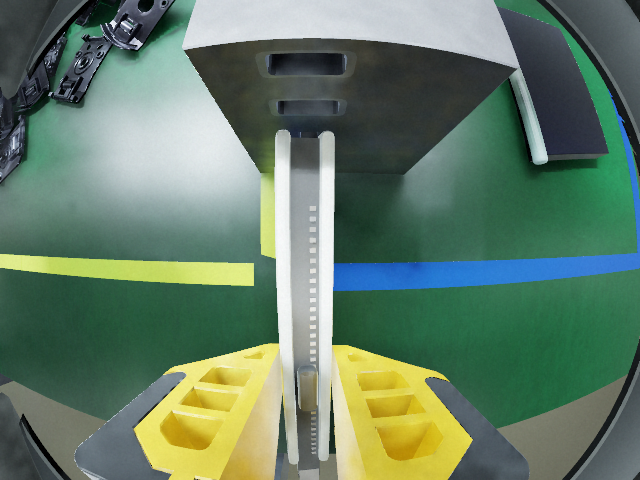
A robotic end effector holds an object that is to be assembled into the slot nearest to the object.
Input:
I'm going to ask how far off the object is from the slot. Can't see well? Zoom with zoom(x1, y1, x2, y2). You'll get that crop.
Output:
zoom(150, 20, 440, 310)
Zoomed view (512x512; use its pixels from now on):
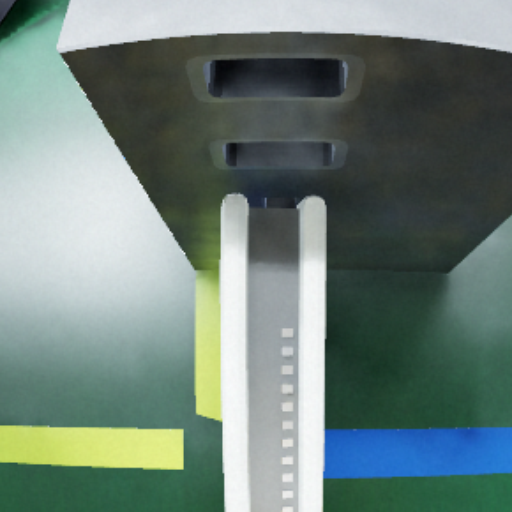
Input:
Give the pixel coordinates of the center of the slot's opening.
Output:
x=278, y=154
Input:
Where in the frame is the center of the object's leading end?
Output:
x=272, y=196
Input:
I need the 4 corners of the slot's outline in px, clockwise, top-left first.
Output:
x=220, y=142, x=335, y=142, x=331, y=166, x=226, y=167
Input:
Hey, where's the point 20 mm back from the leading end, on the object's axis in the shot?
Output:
x=272, y=327
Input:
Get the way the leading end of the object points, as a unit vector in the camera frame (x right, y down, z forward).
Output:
[0.00, -0.99, -0.17]
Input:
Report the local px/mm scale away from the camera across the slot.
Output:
3.2
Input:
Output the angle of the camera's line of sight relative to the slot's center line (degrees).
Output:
61°
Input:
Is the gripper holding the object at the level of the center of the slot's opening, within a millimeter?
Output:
No
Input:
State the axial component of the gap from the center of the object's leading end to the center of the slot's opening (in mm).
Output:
4.8 mm
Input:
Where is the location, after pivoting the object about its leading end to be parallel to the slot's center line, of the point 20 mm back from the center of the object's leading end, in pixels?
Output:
x=271, y=325
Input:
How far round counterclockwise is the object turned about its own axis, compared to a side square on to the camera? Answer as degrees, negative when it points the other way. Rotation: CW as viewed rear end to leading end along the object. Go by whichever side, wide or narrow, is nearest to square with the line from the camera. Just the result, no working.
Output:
-7
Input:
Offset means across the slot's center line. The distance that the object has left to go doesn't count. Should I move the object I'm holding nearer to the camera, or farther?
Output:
I should move it nearer.
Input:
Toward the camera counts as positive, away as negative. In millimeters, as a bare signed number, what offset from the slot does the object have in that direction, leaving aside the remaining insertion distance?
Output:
-4.9
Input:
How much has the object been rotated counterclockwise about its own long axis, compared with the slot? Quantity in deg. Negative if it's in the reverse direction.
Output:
-9
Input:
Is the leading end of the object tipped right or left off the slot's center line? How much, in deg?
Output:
0°
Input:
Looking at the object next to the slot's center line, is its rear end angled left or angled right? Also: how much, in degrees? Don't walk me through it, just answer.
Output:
0°
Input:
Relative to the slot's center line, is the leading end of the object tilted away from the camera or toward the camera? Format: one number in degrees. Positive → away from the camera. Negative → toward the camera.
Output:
-13
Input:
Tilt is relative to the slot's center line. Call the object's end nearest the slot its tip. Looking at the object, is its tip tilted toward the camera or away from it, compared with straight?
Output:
toward
